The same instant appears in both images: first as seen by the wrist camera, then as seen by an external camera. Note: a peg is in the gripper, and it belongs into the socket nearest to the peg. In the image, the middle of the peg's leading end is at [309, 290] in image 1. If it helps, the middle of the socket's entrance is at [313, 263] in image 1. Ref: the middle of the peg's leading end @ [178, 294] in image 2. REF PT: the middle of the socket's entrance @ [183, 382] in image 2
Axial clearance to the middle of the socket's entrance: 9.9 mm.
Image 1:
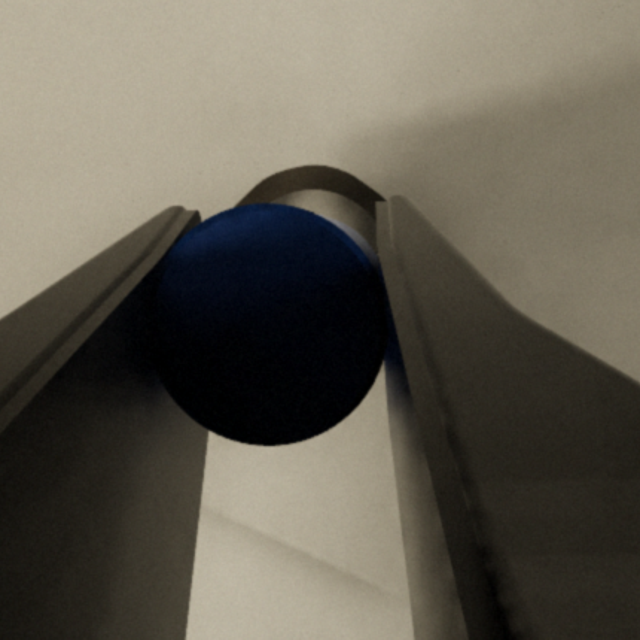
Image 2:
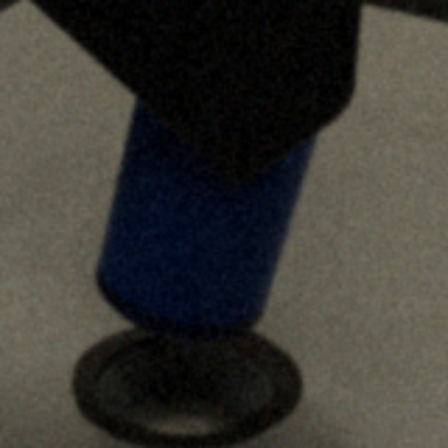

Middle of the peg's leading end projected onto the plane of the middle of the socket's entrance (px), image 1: [313, 267]
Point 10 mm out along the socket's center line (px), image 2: [183, 293]
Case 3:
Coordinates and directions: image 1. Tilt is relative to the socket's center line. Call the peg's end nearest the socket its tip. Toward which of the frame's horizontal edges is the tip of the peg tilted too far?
Toward the bottom edge
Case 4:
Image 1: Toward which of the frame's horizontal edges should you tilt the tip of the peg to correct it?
Toward the top edge
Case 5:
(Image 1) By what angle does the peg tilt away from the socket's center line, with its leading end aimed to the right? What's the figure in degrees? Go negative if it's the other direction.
1
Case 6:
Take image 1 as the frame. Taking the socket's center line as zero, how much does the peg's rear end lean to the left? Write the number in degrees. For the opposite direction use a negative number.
1
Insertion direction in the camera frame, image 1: [0.13, -0.20, 0.97]
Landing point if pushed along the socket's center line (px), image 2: [179, 381]
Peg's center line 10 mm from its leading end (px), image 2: [203, 202]
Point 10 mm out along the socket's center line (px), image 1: [308, 286]
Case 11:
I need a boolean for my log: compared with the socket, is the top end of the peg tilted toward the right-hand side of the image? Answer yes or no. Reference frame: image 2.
yes
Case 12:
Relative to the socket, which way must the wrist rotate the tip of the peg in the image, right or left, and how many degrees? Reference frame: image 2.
Right, 13 degrees
